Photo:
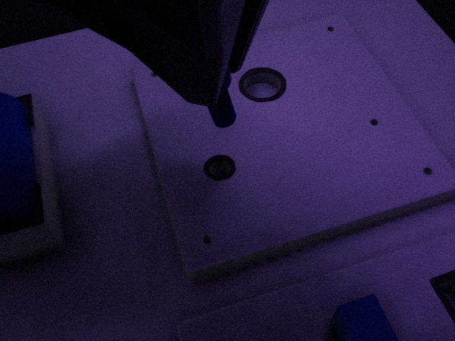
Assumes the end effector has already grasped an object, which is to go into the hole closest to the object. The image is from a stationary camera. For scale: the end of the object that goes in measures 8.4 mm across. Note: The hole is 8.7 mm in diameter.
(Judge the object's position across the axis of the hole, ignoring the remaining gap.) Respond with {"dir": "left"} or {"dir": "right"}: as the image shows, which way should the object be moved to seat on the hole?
{"dir": "left"}
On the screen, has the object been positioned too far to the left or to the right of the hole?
It has been positioned too far to the right.
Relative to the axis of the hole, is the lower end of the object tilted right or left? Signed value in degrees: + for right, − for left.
+9
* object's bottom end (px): (224, 118)
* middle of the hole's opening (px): (219, 167)
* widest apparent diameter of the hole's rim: 22 px
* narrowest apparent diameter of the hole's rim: 18 px
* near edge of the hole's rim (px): (220, 176)
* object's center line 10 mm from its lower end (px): (218, 101)
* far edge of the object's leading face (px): (223, 109)
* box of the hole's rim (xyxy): [208, 158, 230, 176]
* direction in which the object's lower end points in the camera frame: [0.20, 0.47, 0.86]
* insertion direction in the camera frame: [0.05, 0.55, 0.83]
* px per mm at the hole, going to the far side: 2.0
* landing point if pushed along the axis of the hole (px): (228, 164)
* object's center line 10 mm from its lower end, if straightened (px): (223, 99)
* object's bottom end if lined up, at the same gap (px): (214, 121)
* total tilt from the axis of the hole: 10°
